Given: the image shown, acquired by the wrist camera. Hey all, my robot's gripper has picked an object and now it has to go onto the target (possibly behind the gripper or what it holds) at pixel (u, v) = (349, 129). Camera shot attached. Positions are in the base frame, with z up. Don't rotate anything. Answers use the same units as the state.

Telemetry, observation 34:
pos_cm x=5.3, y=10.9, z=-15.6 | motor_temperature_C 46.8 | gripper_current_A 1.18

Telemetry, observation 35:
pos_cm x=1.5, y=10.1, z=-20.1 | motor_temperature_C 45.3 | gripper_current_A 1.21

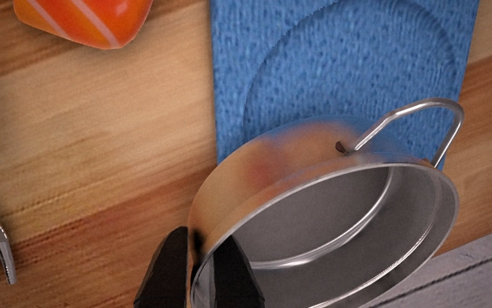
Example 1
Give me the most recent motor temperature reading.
45.3 C

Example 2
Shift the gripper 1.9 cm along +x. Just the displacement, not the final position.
x=1.9, y=0.0, z=0.0
